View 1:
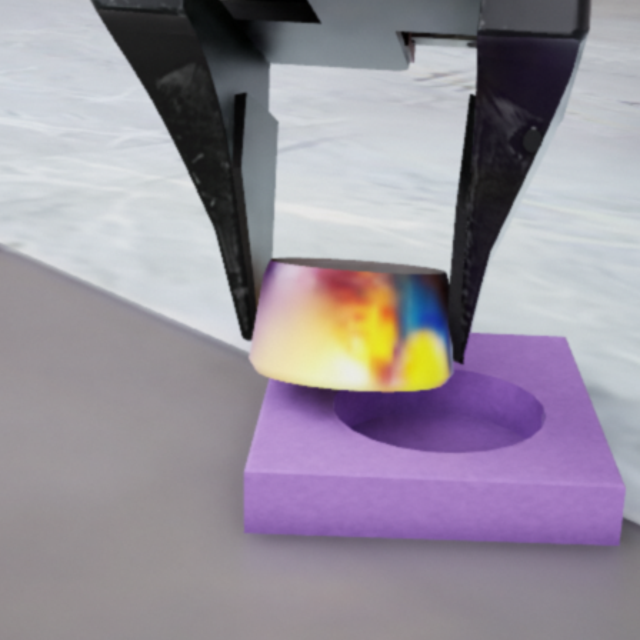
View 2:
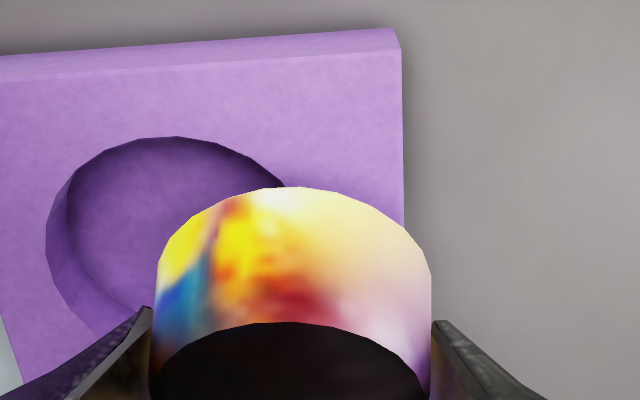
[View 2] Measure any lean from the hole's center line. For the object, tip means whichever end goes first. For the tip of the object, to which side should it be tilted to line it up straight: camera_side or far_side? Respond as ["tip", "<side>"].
["tip", "far_side"]
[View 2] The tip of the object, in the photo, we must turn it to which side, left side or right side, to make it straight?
right
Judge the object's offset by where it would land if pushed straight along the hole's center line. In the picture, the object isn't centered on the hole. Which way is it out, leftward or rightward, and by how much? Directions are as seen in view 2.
Rightward, 24.3 mm
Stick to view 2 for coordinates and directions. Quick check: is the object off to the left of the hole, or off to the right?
It's off to the right.
